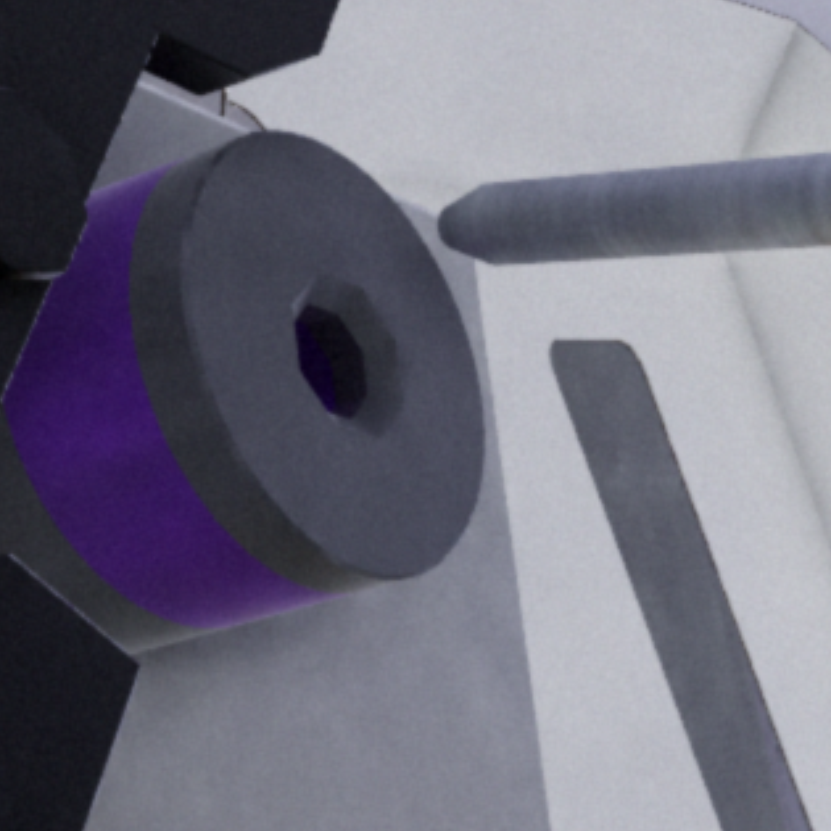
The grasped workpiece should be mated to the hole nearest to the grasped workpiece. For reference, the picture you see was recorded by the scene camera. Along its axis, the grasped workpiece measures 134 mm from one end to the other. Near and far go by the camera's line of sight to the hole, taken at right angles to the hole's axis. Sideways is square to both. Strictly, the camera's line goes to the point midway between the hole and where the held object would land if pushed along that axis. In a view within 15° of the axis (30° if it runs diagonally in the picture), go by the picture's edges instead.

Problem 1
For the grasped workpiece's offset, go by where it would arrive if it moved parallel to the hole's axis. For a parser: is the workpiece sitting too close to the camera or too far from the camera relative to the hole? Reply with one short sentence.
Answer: It is too far from the camera.
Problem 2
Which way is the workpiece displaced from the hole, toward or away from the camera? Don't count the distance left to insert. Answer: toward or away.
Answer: away
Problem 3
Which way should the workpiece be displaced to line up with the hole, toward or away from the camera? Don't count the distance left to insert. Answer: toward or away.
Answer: toward
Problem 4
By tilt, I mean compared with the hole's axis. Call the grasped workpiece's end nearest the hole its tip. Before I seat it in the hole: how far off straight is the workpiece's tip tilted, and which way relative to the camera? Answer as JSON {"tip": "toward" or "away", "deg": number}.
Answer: {"tip": "away", "deg": 19}
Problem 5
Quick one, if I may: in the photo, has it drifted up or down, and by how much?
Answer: Up, 5.4 mm
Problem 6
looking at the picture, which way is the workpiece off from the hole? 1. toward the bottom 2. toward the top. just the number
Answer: 2
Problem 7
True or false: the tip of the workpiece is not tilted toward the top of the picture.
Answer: False
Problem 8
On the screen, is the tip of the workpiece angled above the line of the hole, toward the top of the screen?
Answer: Yes
